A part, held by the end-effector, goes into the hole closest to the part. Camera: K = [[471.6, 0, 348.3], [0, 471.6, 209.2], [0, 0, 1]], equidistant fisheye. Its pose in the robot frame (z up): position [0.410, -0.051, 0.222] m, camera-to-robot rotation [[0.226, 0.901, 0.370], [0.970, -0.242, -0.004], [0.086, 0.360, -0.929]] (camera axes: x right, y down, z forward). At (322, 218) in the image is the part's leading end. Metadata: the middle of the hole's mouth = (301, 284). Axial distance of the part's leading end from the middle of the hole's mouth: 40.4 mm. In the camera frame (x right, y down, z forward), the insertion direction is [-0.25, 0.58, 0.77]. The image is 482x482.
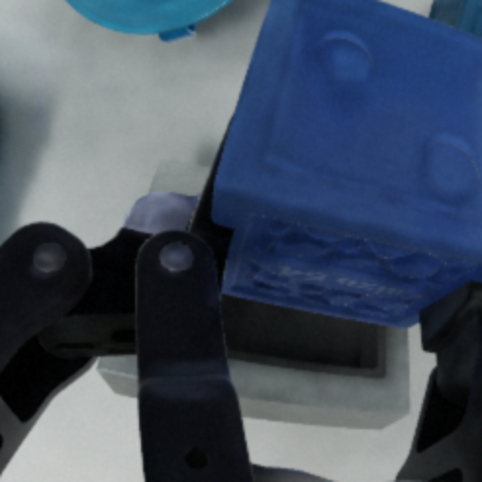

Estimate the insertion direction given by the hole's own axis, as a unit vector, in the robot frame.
[0.75, -0.39, -0.53]

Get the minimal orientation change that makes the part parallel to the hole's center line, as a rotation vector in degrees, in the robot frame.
[-2, -9, 3]

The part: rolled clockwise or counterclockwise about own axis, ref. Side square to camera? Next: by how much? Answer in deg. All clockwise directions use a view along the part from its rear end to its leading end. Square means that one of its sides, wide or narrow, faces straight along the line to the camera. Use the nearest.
22° counterclockwise

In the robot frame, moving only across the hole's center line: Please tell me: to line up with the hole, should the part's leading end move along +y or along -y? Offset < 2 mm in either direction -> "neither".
neither

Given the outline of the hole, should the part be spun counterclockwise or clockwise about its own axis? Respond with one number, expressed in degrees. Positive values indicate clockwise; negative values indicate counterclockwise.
-1

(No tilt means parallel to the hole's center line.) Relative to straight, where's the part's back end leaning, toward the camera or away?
It's leaning toward the camera.

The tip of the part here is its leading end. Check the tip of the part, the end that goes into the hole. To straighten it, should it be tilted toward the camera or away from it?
Toward the camera
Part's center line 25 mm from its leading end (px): (351, 171)
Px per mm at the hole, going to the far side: 2.6
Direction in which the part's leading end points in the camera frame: [-0.31, 0.43, 0.85]
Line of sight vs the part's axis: 29°
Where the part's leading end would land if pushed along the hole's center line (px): (297, 285)
